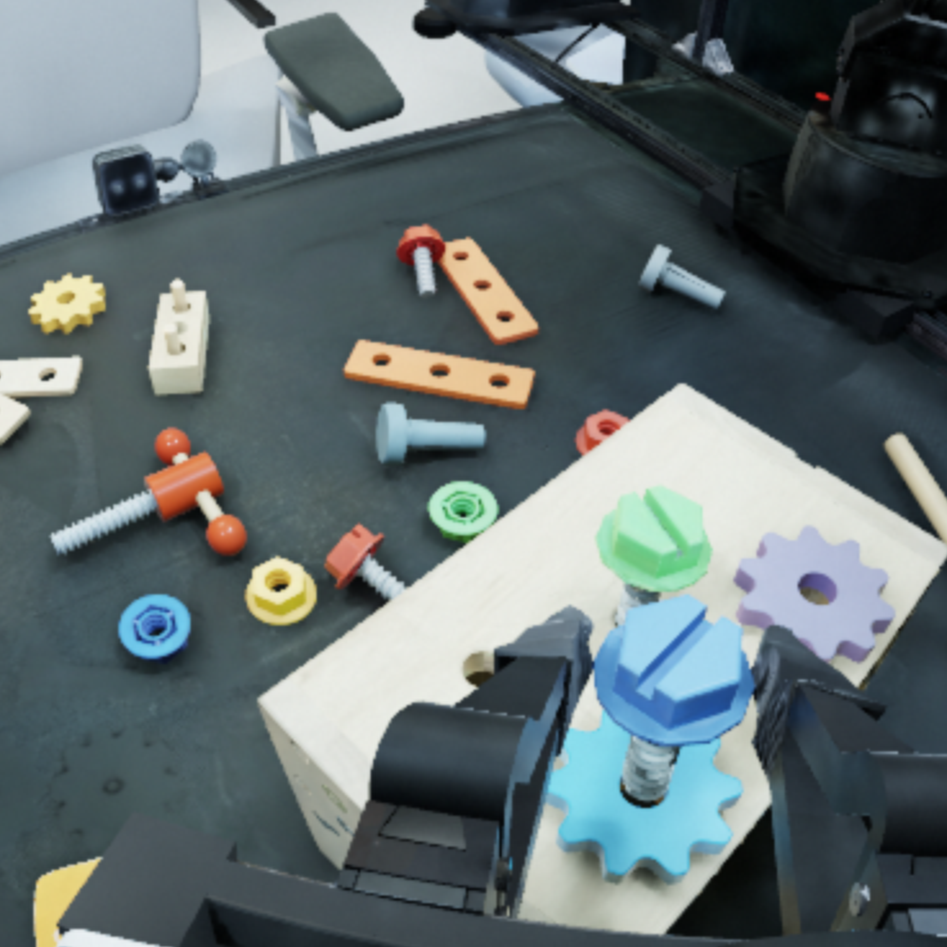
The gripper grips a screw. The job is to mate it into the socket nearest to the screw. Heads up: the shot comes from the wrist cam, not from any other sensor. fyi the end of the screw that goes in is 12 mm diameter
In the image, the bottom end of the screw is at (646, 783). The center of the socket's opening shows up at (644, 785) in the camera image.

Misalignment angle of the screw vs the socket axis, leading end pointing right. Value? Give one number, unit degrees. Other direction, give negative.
+2
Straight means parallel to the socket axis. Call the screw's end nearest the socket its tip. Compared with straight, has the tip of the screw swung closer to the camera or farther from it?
closer
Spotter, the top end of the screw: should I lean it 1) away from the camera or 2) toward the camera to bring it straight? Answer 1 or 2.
2
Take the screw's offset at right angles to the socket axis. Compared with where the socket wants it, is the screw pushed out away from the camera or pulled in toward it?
Pulled in
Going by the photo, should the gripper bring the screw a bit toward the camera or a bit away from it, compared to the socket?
A bit away from the camera, 8.2 mm.
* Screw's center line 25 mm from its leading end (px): (660, 733)
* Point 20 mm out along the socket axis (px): (655, 754)
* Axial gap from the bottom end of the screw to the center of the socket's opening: 19.0 mm
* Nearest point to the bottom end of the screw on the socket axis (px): (655, 756)
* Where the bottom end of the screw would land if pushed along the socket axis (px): (635, 811)
